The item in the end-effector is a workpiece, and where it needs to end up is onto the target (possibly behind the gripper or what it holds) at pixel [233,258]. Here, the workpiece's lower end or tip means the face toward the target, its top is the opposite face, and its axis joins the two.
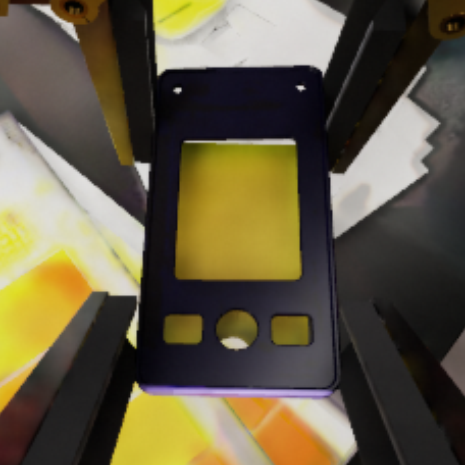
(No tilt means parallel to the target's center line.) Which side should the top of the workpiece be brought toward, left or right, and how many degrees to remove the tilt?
Right, 6°
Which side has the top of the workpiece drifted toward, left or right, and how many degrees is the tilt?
Left, 6°
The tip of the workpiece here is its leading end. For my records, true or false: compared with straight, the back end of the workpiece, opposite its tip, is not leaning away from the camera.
False
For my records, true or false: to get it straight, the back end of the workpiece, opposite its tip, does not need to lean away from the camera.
True
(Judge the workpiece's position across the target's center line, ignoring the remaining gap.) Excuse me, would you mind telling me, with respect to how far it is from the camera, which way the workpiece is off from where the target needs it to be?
Too far from the camera
